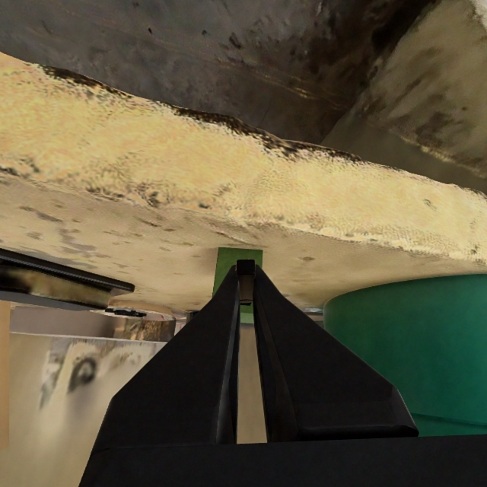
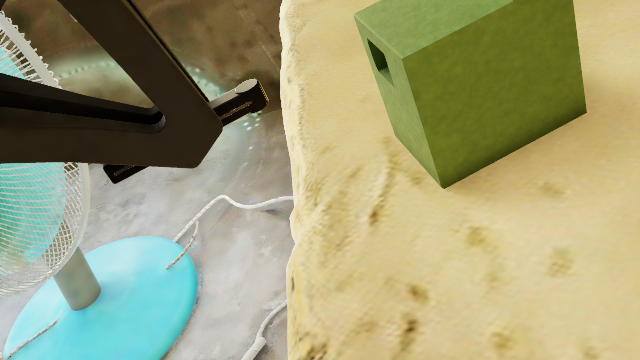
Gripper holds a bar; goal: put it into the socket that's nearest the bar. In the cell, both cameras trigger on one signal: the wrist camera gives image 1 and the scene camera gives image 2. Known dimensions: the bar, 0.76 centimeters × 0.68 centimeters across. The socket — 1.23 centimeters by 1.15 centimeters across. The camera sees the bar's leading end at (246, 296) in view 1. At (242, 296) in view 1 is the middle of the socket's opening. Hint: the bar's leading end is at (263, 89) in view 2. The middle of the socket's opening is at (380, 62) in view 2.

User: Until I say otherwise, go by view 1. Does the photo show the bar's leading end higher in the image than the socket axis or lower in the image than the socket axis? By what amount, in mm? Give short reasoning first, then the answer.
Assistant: Leading end at (246, 296), socket at (242, 296)
Gap along the axis ≈ 32.0 mm
Pushed straight in, it lands at (246, 307)
Its miss has a component of 11.7 px toward the bottom of the picture
Scale that way ≈ 1.55 px/mm
Offset = 11.7 / 1.55 = 7.5 mm
=> 7.5 mm lower
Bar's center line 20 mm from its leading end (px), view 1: (246, 286)
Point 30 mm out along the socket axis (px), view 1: (241, 283)
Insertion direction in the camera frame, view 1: [0.01, 0.42, 0.91]
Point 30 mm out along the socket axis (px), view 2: (283, 112)
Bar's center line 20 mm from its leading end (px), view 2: (196, 124)
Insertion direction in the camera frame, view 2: [0.88, -0.47, 0.07]
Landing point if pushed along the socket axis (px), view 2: (368, 35)
